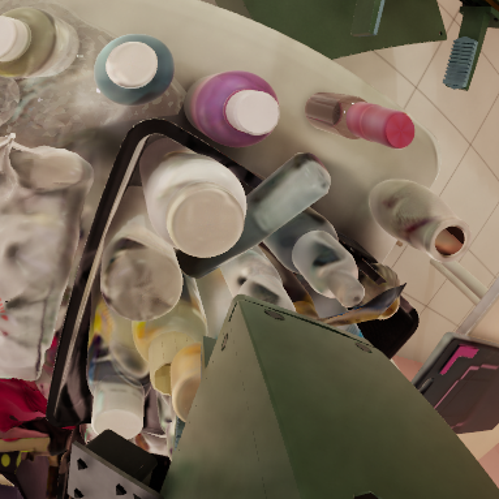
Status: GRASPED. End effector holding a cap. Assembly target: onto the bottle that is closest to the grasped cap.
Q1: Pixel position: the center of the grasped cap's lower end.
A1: (202, 370)
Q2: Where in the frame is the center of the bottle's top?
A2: (176, 378)
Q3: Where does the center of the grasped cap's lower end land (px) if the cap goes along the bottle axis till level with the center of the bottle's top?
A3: (200, 360)
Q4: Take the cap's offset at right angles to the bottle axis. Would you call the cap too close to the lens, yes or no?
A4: Yes
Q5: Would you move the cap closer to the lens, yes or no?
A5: No
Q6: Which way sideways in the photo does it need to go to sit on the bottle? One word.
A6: left
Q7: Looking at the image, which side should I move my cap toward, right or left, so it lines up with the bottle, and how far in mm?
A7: Left, 17.2 mm
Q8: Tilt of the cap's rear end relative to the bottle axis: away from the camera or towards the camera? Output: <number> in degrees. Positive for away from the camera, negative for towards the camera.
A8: -14.6
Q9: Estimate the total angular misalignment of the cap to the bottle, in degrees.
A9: 14.6°
